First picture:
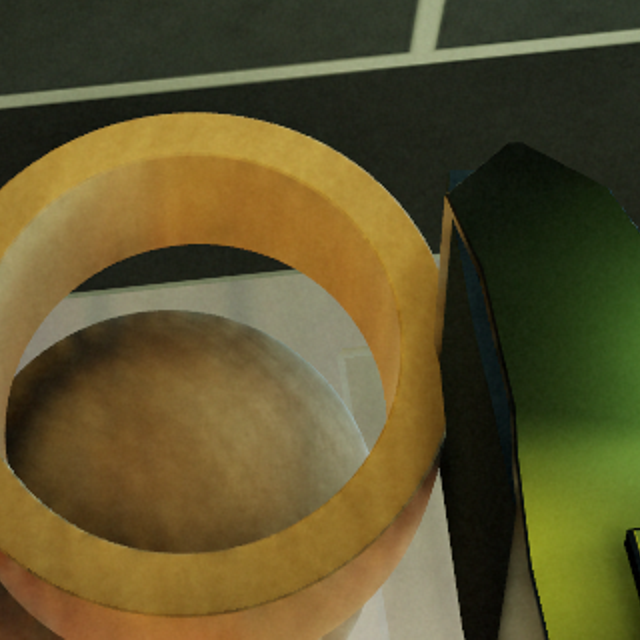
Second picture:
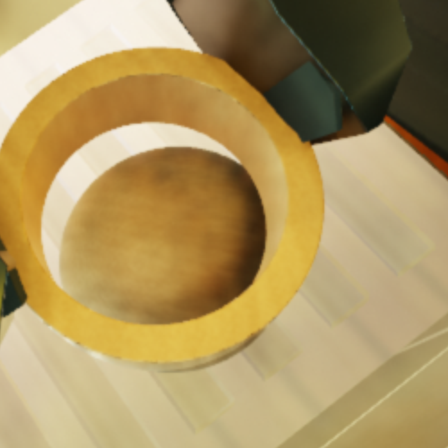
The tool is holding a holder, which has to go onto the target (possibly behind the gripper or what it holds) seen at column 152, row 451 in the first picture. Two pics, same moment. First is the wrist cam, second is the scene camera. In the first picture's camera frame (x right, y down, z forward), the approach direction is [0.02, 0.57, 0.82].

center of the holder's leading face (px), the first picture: [195, 414]
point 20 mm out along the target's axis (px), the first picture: [137, 372]
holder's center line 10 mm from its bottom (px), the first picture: [190, 364]
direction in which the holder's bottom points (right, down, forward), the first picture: [0.02, 0.62, 0.78]
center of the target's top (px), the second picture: [173, 223]
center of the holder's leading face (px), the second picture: [151, 224]
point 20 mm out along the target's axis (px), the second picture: [170, 174]
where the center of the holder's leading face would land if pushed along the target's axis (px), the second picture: [153, 240]
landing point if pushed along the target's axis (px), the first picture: [198, 442]
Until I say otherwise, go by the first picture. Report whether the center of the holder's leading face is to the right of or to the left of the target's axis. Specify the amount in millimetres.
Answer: right, 4.2 mm
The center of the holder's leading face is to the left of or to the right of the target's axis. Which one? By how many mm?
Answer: right, 4.2 mm
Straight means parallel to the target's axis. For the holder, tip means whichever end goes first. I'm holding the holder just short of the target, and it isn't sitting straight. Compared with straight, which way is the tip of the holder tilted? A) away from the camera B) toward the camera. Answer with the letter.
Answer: B
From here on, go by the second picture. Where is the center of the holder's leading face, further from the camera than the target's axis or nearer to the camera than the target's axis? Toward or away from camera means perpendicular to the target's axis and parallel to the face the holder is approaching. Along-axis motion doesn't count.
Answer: nearer
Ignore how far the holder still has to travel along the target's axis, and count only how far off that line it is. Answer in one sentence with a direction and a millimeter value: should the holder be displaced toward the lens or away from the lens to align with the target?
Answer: It should be displaced 2.5 mm away from the lens.
